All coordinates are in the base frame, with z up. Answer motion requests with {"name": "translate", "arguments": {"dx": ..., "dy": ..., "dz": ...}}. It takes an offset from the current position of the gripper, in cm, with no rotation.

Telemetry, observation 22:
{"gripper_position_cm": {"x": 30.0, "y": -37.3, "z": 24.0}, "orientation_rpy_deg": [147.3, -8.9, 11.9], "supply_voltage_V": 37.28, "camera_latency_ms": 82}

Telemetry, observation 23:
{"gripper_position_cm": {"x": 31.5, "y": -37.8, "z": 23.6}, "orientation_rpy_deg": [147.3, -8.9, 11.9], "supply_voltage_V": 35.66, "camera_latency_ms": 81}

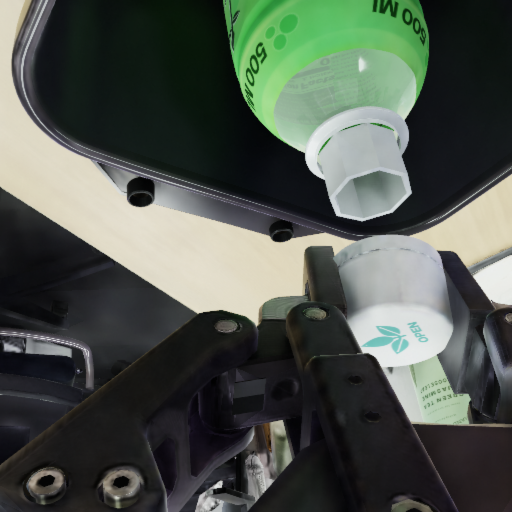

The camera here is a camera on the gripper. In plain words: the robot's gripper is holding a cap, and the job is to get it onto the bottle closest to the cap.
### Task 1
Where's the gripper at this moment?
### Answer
{"x": 31.5, "y": -37.8, "z": 23.6}
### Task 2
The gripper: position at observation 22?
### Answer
{"x": 30.0, "y": -37.3, "z": 24.0}
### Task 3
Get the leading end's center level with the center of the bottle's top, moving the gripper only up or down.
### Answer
{"name": "translate", "arguments": {"dx": 0.0, "dy": 0.0, "dz": -2.7}}
